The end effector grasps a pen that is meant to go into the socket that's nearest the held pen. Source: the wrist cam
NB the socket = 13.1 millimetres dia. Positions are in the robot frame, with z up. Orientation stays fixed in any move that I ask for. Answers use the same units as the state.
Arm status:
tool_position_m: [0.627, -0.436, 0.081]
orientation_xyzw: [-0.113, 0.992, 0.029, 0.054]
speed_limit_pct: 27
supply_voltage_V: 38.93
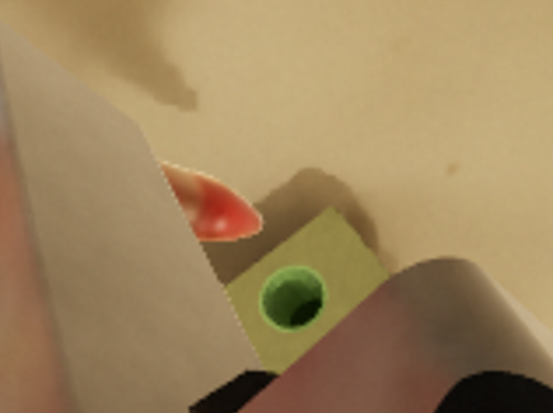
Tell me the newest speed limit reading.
27%
